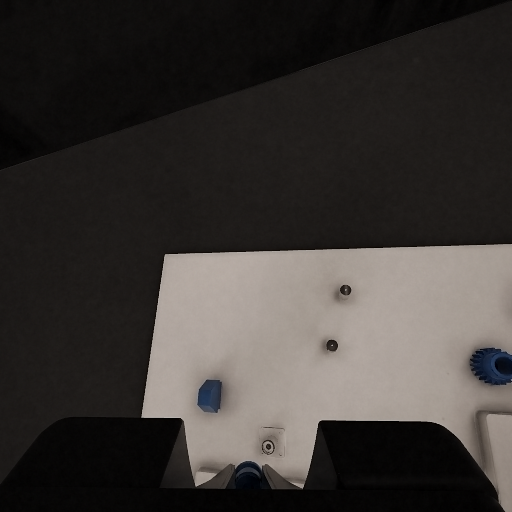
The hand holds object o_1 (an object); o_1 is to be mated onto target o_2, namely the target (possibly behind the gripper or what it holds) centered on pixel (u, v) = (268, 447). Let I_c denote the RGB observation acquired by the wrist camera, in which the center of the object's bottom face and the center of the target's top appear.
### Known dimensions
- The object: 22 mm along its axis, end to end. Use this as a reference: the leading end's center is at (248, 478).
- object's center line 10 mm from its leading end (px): (248, 486)
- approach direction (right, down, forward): [0.20, 0.33, 0.92]
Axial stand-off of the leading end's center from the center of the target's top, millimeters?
Can't tell exactly from nearly end-on: roughly 57 to 82 mm. A side view would settle it.
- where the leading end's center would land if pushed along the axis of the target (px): (270, 447)
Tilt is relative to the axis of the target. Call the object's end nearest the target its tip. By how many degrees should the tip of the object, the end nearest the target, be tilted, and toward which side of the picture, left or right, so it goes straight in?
12° to the right
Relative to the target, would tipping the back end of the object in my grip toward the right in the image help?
No
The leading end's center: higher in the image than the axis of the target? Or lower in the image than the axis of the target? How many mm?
0.3 mm lower
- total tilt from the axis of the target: 12 degrees
